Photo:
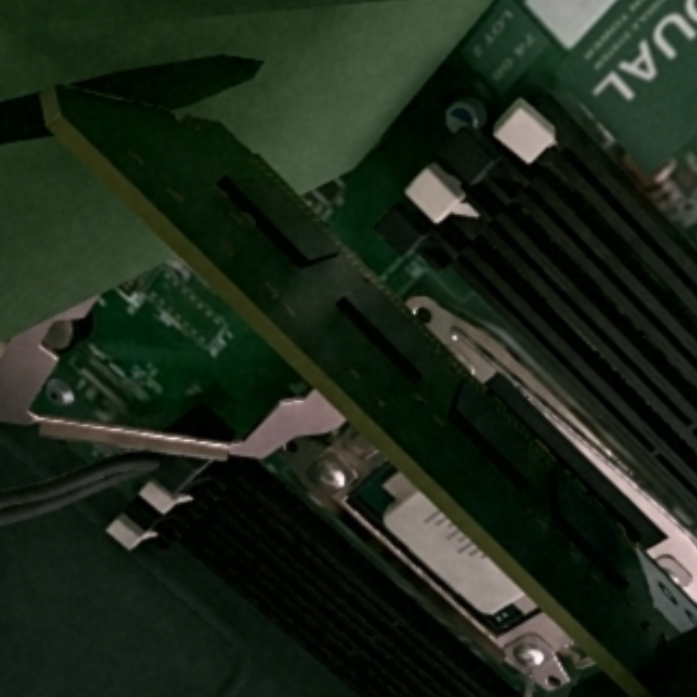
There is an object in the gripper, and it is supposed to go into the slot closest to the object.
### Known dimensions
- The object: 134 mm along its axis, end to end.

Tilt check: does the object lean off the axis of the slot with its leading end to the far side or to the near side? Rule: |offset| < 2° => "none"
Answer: none
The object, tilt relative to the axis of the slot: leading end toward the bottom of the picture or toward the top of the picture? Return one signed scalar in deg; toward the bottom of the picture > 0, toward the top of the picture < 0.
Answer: -1
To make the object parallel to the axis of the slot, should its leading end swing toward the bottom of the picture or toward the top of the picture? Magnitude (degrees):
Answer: 1° down
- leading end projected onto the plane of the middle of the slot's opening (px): (120, 86)
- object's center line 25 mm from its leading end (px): (367, 333)
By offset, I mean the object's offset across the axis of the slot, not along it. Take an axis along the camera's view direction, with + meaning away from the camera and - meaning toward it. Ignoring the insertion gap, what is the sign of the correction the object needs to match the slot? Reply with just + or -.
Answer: +
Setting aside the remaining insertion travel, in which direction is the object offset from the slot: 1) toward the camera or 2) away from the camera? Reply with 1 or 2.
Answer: 1
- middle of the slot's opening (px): (131, 95)
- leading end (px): (144, 109)
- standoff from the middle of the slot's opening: 2 mm
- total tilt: 1°
